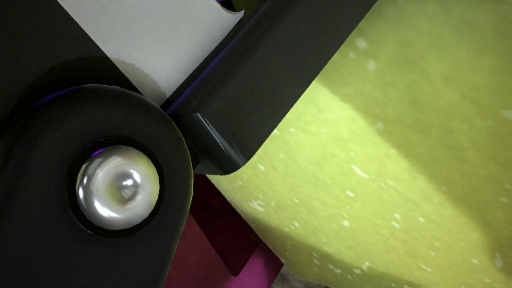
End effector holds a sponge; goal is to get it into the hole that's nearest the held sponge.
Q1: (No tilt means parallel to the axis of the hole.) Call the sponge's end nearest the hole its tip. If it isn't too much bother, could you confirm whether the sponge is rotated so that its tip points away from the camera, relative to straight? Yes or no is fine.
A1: Yes
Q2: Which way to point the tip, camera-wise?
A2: Toward the camera.
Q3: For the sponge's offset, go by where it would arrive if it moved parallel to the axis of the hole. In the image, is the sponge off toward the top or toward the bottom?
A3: Bottom
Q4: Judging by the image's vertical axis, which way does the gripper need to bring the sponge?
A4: Up
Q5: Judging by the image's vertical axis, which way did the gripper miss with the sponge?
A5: Down
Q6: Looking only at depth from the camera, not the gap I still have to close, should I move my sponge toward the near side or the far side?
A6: Toward the near side.
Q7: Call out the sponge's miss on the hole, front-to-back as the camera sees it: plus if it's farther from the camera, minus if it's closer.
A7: +6 mm
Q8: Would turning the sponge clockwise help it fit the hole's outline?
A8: Yes.
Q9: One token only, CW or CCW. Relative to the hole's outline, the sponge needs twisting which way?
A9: CW
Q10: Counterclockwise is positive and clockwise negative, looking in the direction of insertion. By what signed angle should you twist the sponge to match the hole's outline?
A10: -4°
